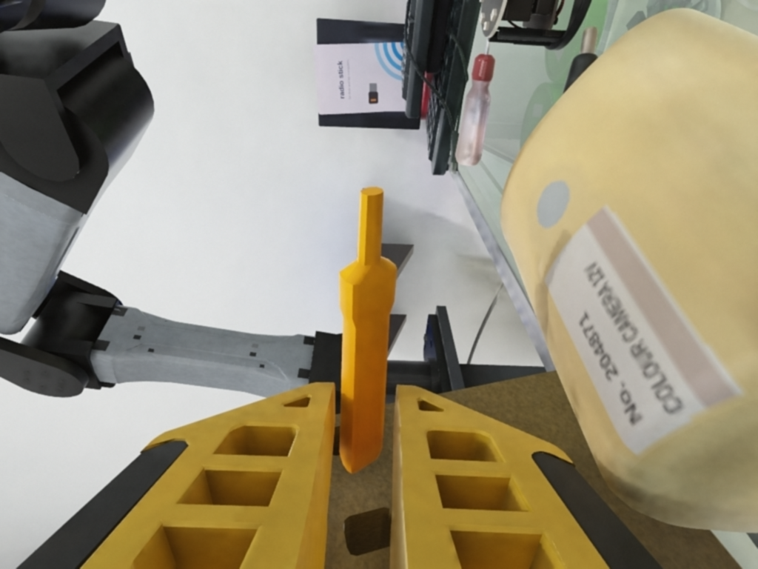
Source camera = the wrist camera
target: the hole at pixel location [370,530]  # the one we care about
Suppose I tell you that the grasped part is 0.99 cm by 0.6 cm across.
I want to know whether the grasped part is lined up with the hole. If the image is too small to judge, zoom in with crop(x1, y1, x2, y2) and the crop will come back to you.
crop(250, 269, 550, 569)
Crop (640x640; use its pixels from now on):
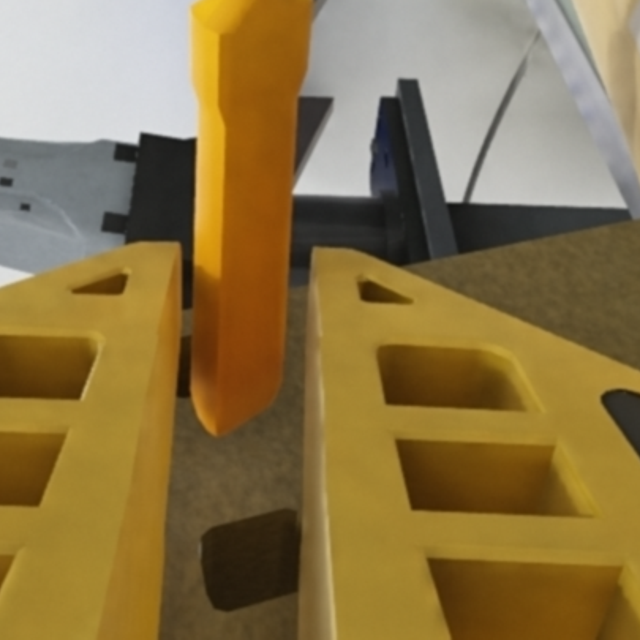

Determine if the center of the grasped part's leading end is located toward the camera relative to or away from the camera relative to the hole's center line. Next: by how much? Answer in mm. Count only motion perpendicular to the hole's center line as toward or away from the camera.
away, 9.4 mm

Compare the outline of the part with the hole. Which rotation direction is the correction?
Clockwise
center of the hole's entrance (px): [257, 557]
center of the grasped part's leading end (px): [236, 402]
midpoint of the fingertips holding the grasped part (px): [245, 274]
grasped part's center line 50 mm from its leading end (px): [248, 55]
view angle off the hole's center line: 22°
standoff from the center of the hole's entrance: 16.5 mm
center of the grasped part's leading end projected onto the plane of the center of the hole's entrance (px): [233, 475]
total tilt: 1°
